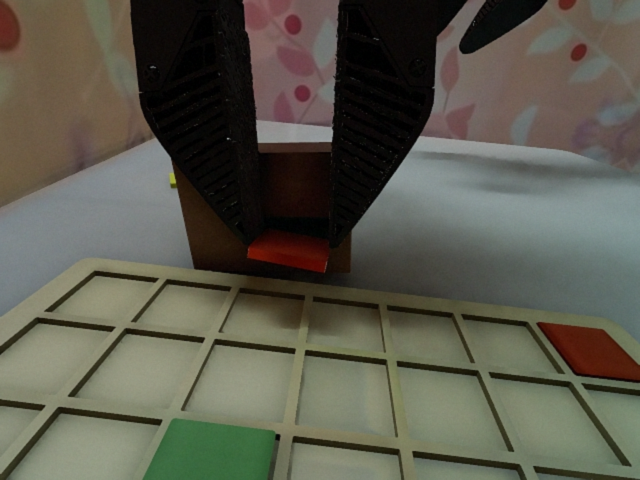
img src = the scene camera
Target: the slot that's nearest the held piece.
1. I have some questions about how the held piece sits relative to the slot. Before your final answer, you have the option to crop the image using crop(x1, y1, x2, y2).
crop(210, 160, 380, 330)
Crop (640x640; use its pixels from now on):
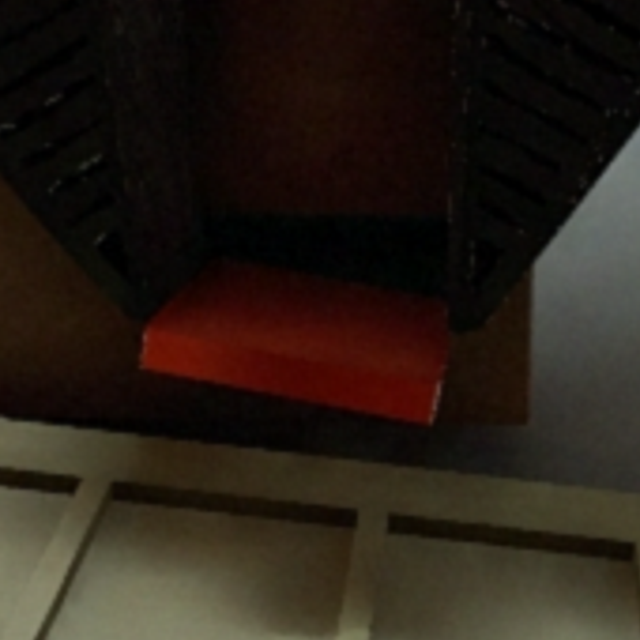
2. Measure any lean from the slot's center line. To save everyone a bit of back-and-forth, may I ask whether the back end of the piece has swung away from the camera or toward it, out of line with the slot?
Toward
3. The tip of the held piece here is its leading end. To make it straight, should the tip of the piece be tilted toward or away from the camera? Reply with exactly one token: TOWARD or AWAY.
TOWARD
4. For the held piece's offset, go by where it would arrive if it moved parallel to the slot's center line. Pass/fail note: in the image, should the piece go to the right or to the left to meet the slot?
To the left
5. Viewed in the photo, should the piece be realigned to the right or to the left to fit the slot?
Left
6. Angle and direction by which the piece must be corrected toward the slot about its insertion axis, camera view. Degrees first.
10° counterclockwise
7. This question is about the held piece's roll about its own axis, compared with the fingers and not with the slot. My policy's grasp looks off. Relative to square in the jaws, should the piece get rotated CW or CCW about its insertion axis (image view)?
CCW
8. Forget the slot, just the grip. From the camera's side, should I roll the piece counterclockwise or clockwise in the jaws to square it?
counterclockwise
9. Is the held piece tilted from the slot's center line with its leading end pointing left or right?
Right
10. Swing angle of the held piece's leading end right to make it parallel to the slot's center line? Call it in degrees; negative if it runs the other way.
-4
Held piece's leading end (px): (333, 295)
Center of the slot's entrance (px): (318, 259)
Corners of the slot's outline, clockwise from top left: (173, 219), (461, 220), (462, 298), (182, 296)
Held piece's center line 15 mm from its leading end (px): (308, 339)
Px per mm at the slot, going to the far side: 8.4
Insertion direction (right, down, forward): [0.07, -0.44, 0.90]
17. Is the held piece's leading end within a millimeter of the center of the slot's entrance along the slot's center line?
No
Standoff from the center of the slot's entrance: 7.8 mm
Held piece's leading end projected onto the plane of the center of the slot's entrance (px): (343, 264)
